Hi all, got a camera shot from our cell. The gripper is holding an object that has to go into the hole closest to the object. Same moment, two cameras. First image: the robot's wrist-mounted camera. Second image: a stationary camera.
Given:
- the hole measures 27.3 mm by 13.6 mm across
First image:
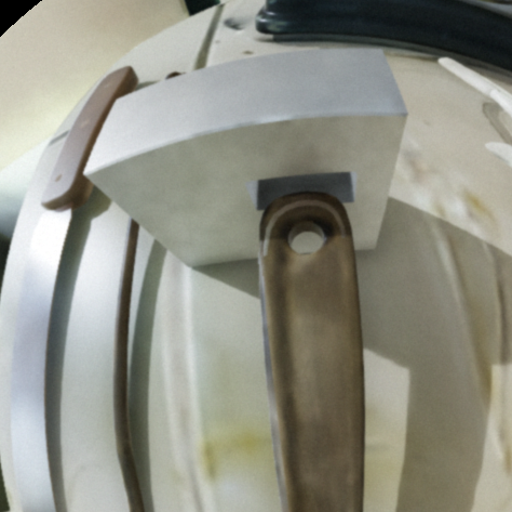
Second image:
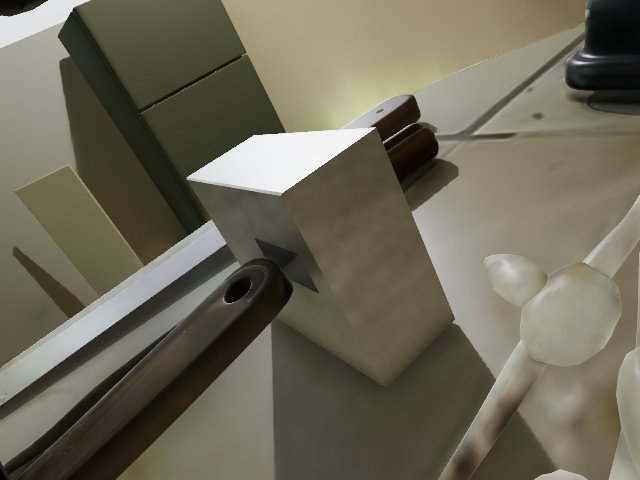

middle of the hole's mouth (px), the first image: [302, 191]
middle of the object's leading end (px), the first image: [303, 197]
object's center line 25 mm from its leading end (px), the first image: [308, 291]
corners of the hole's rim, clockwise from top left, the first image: [244, 182], [357, 171], [354, 202], [256, 210]
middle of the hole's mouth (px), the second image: [284, 263]
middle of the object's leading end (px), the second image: [278, 268]
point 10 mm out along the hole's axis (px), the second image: [256, 285]
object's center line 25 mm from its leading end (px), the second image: [212, 333]
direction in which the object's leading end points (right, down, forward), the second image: [0.68, -0.67, 0.29]
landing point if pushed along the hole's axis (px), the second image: [284, 263]
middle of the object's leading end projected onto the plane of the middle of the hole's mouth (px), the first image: [303, 190]
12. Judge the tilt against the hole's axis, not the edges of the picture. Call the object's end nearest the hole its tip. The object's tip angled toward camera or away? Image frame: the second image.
toward
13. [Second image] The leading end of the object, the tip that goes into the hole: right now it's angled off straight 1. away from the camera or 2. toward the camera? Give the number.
2
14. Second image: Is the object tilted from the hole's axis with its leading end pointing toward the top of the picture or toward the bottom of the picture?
up
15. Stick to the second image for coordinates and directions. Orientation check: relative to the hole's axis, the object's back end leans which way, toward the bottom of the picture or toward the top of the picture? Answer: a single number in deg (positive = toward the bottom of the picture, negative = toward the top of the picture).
7
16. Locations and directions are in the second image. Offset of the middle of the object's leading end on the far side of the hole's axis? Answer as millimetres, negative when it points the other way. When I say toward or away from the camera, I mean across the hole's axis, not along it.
-0.3
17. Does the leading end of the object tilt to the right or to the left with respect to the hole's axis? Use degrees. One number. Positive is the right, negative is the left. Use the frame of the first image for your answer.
0
